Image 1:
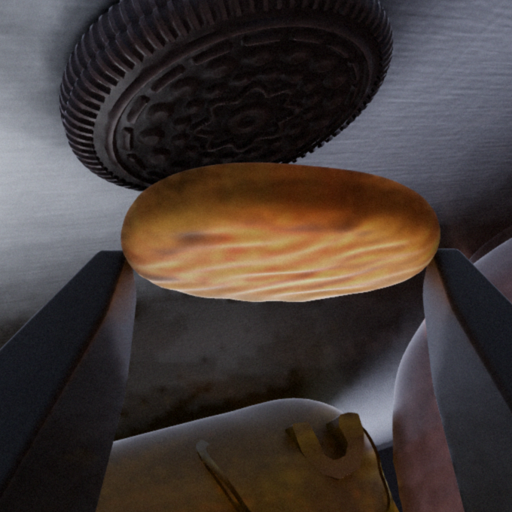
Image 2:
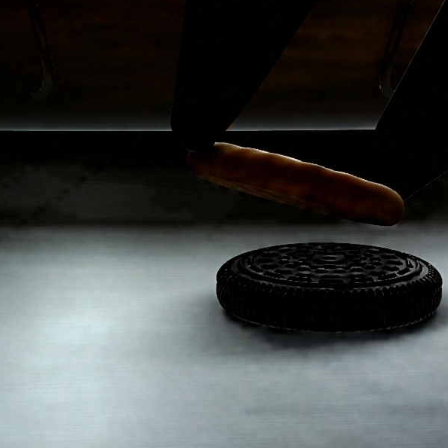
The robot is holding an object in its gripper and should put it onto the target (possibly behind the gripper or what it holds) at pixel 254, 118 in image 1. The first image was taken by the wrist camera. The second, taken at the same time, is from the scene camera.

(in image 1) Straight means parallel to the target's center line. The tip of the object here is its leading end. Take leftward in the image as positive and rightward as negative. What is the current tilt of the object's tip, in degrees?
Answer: -20.5°
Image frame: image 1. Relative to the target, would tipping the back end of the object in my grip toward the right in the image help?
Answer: Yes
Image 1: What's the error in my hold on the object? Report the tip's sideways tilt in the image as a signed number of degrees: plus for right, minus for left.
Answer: 20.5°
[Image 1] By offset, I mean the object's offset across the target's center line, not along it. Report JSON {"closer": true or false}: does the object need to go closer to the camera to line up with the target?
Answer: {"closer": true}
